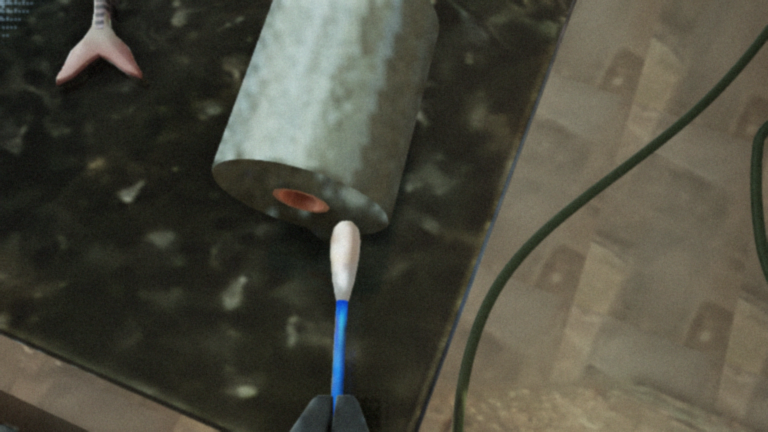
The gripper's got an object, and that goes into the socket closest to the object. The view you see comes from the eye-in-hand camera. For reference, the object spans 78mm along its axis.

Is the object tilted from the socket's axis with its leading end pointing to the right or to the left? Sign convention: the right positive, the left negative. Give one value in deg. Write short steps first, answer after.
Leading end at (346, 221)
30 mm back along its center line: (338, 373)
If it were straight, that would be at (305, 370)
The difference has a component of 31.9 px to the right
At about 5.42 px/mm, that's 31.9 / 5.42 = 5.9 mm
Its rear end leans asin(5.9 / 30) = 11° that way, so its leading end points to the left
So: -11
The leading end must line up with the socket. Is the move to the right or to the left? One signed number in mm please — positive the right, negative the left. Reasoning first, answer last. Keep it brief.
Leading end at (346, 221), socket at (300, 201)
Gap along the axis ≈ 3.0 mm
Pushed straight in, it lands at (350, 208)
Its miss has a component of 49.6 px to the right
Scale that way ≈ 4.87 px/mm
Offset = 49.6 / 4.87 = 10.2 mm
So: -10.2
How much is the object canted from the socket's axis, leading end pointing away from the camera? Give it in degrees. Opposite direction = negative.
7
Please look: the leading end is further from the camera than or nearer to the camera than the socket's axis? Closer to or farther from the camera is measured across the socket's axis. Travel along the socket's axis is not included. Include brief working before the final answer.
Leading end at (346, 221), socket at (300, 201)
Gap along the axis ≈ 3.0 mm
Pushed straight in, it lands at (350, 208)
Its miss has a component of 7.1 px nearer to the camera
Scale that way ≈ 1.49 px/mm
Offset = 7.1 / 1.49 = 4.8 mm
So: Nearer
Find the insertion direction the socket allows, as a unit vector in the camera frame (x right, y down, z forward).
[0.24, -0.92, 0.32]
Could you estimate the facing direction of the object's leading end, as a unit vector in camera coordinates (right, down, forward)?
[0.02, -0.92, 0.40]
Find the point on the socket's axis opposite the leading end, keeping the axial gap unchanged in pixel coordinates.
(296, 214)
